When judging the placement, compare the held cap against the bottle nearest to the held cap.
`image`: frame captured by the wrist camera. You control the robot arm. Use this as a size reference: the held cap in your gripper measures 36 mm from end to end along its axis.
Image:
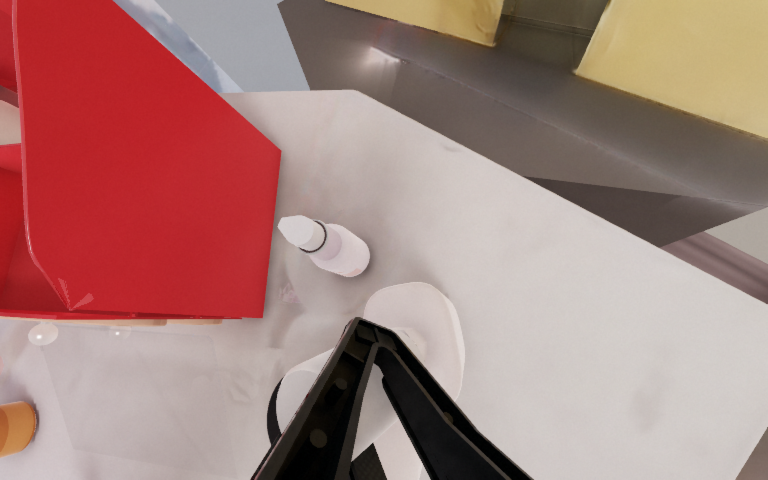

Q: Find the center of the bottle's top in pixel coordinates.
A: [392, 354]

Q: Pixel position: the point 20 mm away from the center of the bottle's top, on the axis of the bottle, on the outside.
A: [380, 360]

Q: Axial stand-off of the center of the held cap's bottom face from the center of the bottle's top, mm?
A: Can't tell exactly from nearly end-on: probably 21 to 36 mm. A side view would settle it.

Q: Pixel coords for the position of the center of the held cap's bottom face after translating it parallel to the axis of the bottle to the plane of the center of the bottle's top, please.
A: [404, 358]

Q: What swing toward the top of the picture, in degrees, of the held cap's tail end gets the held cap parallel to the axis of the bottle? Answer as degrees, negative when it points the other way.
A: 12

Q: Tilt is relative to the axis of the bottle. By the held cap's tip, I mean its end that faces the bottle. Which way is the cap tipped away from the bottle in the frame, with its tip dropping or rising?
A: rising

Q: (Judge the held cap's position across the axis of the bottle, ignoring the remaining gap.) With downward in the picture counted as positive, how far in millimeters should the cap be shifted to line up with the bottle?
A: -1.4 mm

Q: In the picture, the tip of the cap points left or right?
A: right

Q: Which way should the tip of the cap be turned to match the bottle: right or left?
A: Left
